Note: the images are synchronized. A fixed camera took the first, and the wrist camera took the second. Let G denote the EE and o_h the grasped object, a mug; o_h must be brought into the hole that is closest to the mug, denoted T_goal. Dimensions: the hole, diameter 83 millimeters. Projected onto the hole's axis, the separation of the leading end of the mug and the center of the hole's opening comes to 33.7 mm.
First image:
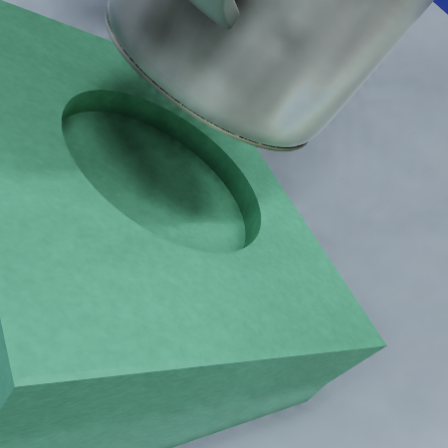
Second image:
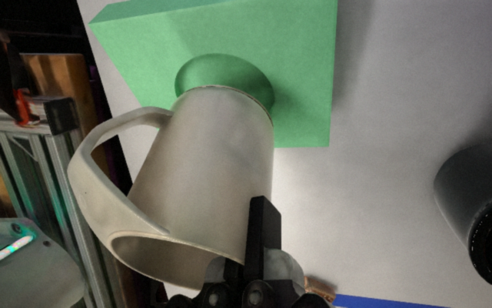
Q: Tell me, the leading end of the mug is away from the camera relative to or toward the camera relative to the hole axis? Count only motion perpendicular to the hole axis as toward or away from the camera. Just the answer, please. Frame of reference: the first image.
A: away
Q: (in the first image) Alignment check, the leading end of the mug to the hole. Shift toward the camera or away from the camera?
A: toward
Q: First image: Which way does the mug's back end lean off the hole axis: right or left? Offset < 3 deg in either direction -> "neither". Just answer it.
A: neither
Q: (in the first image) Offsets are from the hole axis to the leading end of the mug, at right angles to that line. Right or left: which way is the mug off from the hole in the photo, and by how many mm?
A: Left, 4.6 mm
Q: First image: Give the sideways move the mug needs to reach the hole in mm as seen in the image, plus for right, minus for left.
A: +4.6 mm
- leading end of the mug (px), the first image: (212, 74)
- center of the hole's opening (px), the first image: (169, 165)
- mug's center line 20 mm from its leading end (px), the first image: (248, 12)
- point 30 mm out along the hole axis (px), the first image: (216, 95)
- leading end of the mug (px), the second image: (222, 127)
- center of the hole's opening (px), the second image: (224, 98)
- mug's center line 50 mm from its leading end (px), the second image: (207, 183)
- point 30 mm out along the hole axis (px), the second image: (217, 125)
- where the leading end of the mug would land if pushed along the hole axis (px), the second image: (230, 97)
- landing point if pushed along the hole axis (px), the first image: (161, 154)
